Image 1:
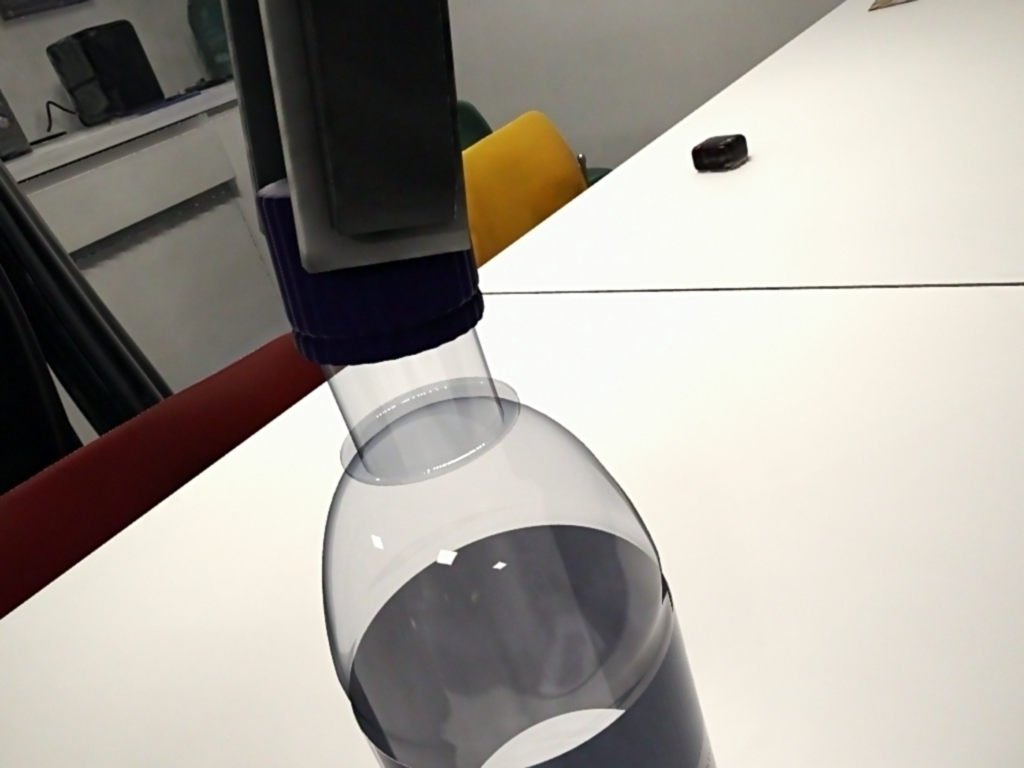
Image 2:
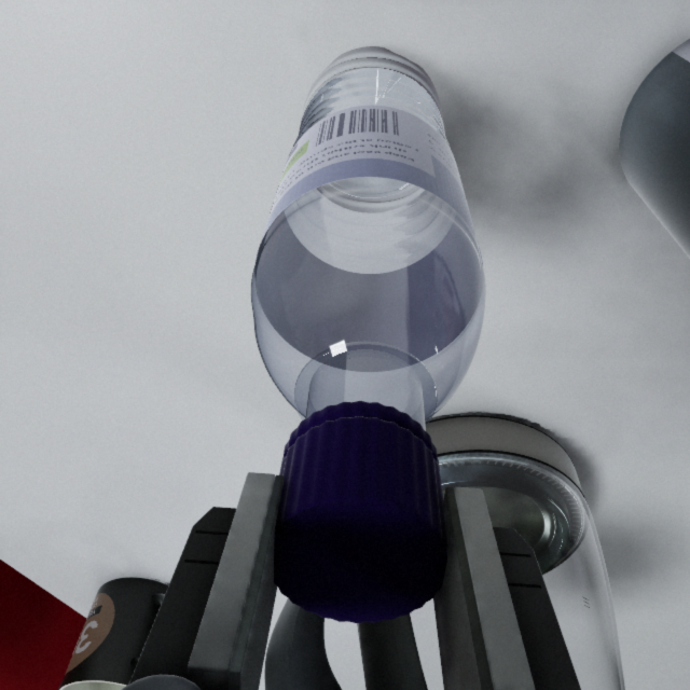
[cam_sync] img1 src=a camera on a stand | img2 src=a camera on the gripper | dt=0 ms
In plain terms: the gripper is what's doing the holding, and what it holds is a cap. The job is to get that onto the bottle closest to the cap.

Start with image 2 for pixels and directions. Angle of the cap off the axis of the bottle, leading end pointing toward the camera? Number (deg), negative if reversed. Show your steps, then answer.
If it were straight, the cap would be seen about 49° from end-on
It's seen about 41° from end-on
Its tail end leans 49 - 41 = 8° toward the camera, so its leading end points away from the camera
Final answer: -8
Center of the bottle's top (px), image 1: (428, 423)
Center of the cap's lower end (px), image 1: (392, 330)
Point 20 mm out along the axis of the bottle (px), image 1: (386, 314)
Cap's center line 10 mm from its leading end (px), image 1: (377, 269)
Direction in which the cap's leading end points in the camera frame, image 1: [0.17, 0.91, 0.38]
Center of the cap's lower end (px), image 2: (360, 461)
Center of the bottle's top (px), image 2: (365, 401)
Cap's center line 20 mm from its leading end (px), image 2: (357, 543)
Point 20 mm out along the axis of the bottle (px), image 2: (363, 474)
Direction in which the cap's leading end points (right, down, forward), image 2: [0.04, -0.51, 0.86]
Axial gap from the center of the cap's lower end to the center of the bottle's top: 17.1 mm
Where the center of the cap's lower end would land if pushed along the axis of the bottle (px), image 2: (362, 401)
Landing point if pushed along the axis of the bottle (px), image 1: (427, 421)
